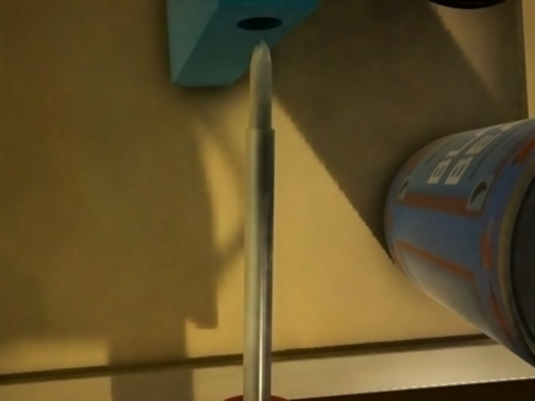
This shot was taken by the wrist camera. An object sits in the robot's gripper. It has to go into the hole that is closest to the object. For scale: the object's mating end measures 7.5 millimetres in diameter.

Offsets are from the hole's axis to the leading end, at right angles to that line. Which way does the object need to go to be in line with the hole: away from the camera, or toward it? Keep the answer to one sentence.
It needs to go away from the camera.
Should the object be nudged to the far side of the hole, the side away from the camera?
Yes
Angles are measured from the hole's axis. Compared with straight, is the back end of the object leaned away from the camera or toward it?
Away from the camera
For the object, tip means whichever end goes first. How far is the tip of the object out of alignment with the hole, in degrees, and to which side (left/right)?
4 degrees, right
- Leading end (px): [261, 40]
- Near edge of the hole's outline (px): [259, 17]
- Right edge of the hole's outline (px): [282, 22]
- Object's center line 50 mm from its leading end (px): [259, 237]
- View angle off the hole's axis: 74°
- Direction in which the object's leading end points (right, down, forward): [0.01, -0.99, -0.11]
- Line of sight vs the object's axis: 80°
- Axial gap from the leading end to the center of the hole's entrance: 0.52 cm
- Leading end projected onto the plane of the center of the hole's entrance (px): [260, 18]
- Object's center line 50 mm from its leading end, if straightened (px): [272, 239]
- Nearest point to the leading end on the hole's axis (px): [260, 44]
